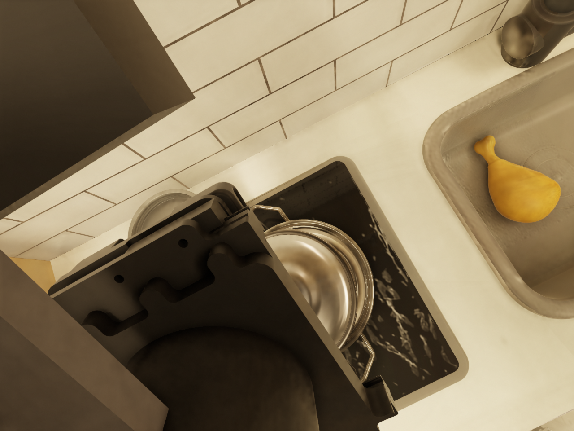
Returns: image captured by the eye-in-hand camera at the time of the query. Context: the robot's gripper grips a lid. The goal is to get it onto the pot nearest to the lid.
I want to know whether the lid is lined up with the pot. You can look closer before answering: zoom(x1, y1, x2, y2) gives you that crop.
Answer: zoom(220, 141, 510, 431)
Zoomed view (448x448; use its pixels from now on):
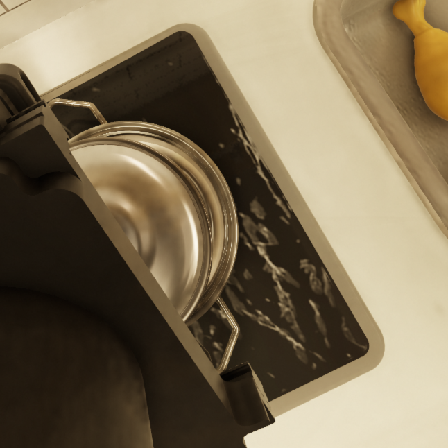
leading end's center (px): [104, 242]
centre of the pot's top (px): [127, 227]
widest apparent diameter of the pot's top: 224 px
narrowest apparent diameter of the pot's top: 215 px
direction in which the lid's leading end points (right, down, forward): [0.25, 0.17, 0.95]
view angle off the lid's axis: 15°
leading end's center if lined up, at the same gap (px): [122, 226]
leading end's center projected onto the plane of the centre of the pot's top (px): [109, 241]

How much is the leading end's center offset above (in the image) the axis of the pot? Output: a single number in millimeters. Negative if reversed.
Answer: -7

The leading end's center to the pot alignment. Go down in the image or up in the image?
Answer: up
